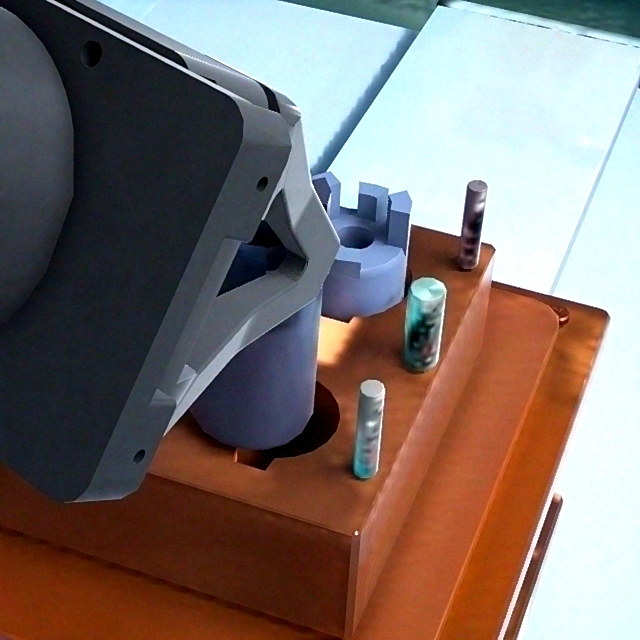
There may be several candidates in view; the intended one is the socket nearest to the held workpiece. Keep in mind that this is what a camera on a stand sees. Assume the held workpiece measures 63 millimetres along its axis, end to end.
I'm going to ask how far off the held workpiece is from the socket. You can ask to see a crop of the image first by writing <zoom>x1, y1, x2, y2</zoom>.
<zoom>70, 160, 440, 530</zoom>
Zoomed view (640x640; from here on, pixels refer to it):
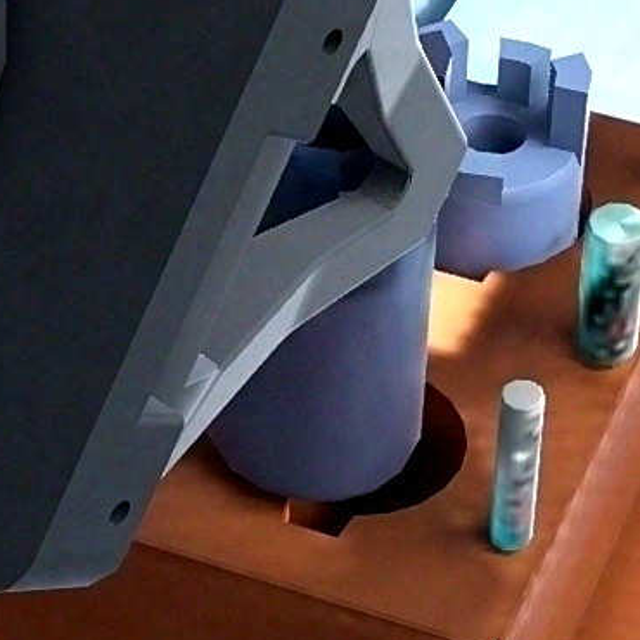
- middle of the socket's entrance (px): (357, 448)
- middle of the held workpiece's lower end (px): (312, 431)
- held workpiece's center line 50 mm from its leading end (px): (325, 134)
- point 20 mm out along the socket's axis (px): (360, 339)
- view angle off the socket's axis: 45.5°

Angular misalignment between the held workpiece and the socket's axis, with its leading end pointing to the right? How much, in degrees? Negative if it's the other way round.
-1.4

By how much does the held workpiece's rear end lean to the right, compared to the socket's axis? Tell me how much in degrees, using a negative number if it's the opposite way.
1.4

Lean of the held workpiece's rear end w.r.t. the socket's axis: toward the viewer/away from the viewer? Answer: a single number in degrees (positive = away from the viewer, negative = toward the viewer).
1.2

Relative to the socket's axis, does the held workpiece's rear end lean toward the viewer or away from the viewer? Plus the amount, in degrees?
away, 1.2°

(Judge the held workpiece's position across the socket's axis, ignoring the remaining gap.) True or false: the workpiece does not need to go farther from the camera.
True

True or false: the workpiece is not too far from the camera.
False
